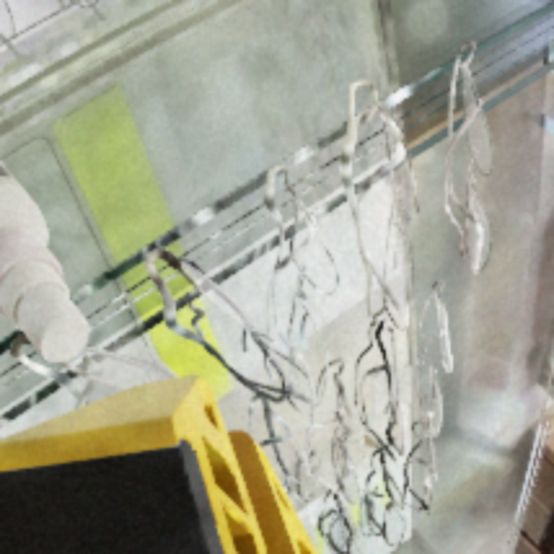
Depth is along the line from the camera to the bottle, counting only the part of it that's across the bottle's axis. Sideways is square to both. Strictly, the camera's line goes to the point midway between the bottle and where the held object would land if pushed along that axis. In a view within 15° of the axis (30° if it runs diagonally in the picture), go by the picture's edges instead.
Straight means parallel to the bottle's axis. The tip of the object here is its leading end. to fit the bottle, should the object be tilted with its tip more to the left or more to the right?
right
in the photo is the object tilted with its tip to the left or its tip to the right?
left
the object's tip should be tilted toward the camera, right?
yes
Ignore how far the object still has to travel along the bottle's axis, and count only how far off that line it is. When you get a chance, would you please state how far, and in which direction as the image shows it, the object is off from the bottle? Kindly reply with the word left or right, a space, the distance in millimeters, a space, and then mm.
right 5 mm
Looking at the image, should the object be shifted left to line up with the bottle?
Yes
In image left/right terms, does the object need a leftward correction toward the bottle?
Yes
